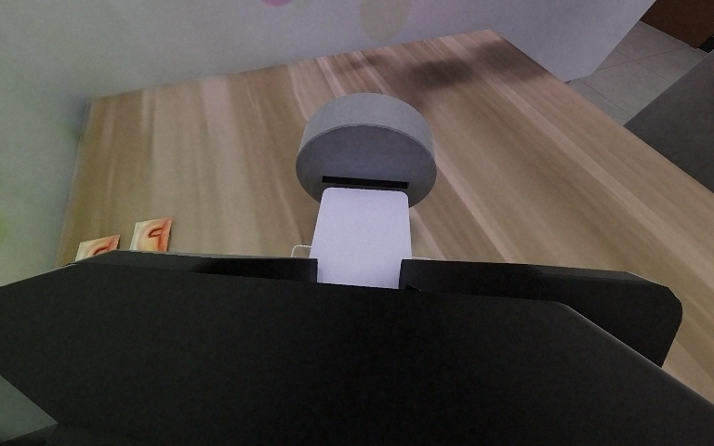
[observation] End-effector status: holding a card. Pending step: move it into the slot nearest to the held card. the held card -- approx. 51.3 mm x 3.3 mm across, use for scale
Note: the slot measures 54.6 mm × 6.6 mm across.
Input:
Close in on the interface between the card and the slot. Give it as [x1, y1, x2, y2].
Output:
[280, 160, 440, 320]
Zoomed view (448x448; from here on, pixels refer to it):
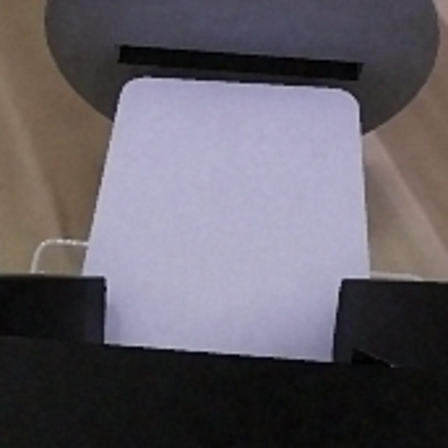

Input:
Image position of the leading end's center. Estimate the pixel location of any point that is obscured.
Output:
(239, 88)

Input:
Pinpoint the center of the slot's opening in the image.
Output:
(238, 63)

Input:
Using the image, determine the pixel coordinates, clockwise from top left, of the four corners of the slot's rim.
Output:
(114, 44), (364, 62), (357, 81), (117, 63)

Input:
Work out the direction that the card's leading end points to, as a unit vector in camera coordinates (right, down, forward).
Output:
[0.08, -0.81, 0.58]

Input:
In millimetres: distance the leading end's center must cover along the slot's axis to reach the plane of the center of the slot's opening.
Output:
5 mm

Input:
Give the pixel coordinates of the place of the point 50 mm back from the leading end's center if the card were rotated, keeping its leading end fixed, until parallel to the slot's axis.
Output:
(224, 306)

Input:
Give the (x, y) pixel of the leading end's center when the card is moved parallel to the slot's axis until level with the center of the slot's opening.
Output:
(241, 69)

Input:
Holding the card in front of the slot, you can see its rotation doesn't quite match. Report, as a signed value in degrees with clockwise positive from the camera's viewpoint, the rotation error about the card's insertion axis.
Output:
-2 degrees

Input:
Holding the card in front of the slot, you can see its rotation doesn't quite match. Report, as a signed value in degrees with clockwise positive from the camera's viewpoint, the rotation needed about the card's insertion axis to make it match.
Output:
+2 degrees

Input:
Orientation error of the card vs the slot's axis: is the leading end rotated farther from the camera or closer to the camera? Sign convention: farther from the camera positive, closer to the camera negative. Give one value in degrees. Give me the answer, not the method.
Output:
7

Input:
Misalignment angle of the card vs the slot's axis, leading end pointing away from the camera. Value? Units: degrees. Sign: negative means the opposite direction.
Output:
7

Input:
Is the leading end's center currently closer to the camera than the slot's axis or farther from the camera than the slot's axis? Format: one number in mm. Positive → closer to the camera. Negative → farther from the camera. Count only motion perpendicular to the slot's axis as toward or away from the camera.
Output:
-2

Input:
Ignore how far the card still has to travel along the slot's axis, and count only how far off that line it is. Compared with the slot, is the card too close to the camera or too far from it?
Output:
Too far
